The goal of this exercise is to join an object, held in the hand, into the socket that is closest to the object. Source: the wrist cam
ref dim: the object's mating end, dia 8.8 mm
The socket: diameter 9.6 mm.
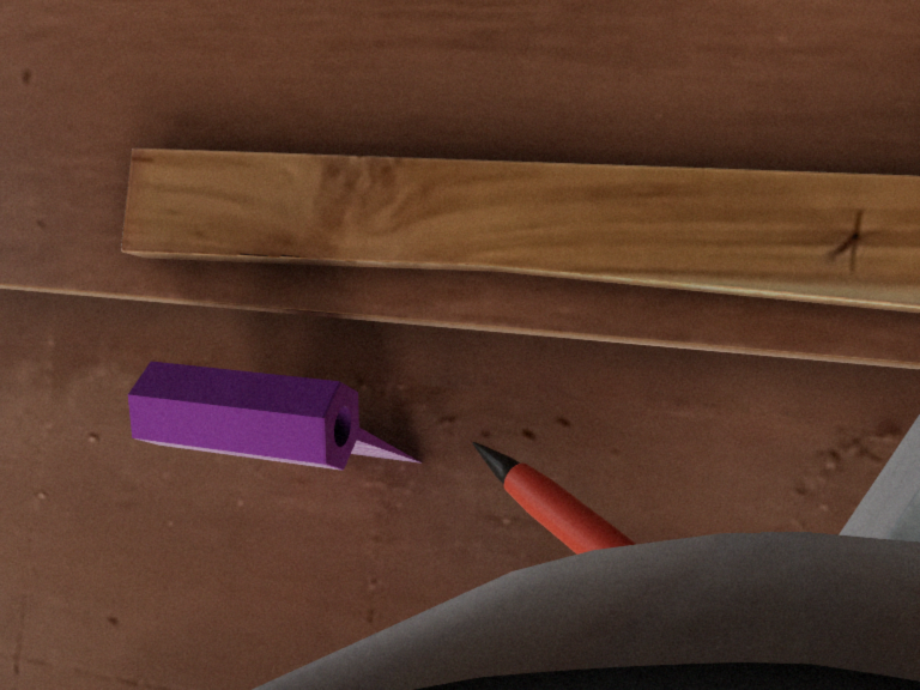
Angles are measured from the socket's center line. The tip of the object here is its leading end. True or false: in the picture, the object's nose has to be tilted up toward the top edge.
False
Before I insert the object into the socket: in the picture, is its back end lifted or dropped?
Dropped
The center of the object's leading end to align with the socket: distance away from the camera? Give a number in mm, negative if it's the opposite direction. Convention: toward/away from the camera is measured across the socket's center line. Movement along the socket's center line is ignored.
-2
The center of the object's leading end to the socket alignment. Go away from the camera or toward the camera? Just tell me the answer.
toward
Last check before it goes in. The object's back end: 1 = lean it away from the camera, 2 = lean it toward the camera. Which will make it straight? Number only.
1
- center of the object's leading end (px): (473, 442)
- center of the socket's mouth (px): (342, 426)
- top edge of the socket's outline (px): (345, 406)
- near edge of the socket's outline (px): (334, 425)
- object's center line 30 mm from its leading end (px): (569, 519)
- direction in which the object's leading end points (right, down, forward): [-0.66, -0.47, 0.59]
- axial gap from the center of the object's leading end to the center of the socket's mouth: 32 mm
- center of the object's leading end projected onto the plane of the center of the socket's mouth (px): (345, 427)
